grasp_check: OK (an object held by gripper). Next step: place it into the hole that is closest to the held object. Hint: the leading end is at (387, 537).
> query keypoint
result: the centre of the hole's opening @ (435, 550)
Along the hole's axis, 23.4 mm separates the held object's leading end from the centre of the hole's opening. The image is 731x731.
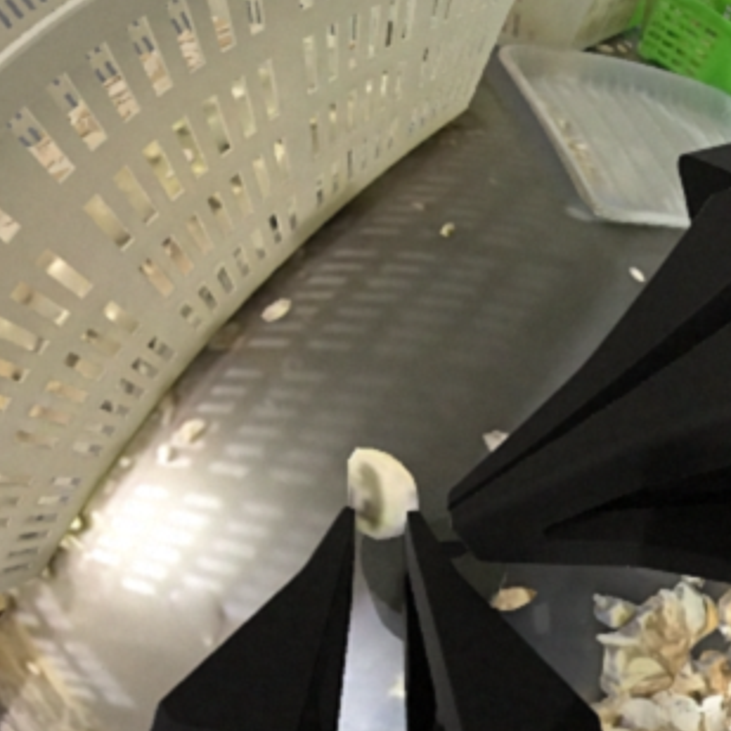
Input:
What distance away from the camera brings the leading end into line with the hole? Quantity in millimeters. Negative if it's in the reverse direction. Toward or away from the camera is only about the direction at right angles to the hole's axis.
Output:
6.1
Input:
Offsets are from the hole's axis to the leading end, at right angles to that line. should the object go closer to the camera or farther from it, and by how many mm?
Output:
farther from the camera, 6.1 mm
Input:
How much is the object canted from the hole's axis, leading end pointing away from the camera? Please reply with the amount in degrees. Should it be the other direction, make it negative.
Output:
-11
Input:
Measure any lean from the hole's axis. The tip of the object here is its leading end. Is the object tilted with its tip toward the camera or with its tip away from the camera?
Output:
It's tilted 11° with its tip toward the camera.
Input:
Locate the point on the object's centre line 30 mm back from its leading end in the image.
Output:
(373, 453)
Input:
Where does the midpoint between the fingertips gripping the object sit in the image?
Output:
(380, 524)
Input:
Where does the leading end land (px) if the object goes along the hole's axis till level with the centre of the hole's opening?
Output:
(393, 570)
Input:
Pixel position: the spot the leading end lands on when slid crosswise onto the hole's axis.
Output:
(435, 513)
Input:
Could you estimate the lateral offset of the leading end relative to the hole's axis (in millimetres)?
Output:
15.1 mm
